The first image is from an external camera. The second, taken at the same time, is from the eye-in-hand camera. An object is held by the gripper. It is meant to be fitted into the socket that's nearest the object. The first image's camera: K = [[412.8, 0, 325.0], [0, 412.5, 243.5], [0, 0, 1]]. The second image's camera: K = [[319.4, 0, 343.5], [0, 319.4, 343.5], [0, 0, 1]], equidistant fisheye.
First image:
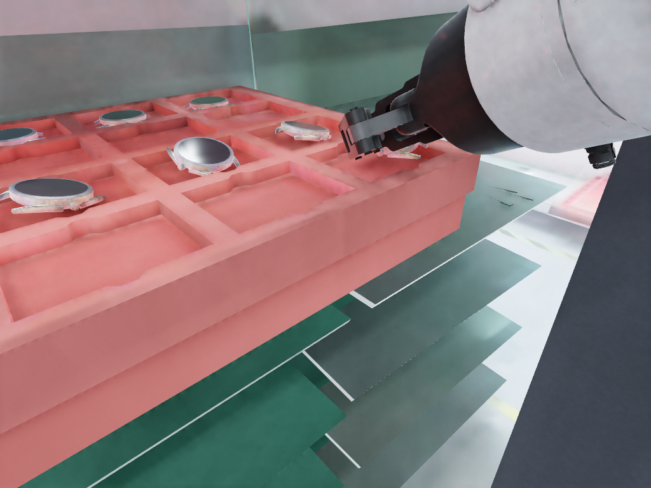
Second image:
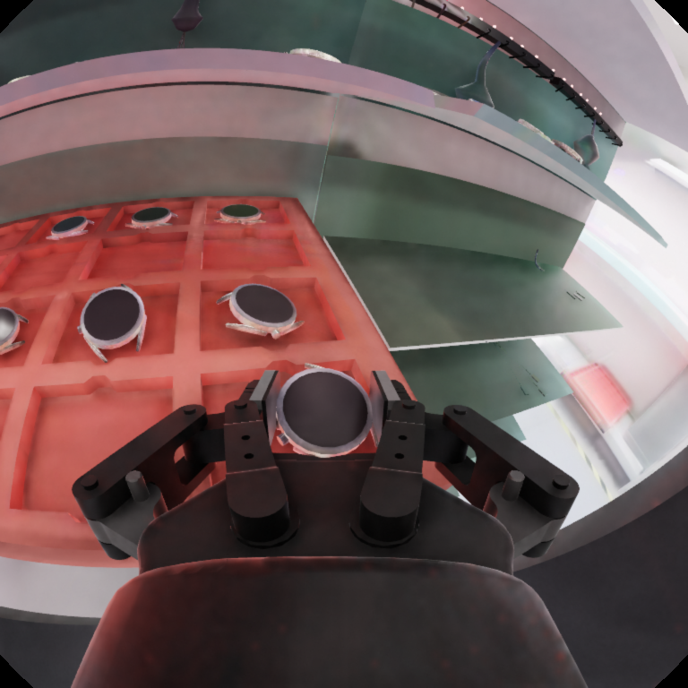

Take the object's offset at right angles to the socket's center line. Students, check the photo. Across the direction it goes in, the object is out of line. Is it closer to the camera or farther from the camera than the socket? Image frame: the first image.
Farther
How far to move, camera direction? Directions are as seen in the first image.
7.7 mm toward the camera.
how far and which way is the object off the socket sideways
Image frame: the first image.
9.9 mm right
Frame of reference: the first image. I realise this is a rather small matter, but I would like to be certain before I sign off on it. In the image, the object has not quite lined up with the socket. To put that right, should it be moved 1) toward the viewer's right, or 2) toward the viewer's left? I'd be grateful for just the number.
2
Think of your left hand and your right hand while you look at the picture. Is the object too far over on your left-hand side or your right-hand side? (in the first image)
It's too far over on the right-hand side.
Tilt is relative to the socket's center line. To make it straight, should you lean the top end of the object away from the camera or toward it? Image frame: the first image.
away
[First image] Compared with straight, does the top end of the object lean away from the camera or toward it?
toward
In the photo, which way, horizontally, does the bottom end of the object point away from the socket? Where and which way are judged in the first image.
Left
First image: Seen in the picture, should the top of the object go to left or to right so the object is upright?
left
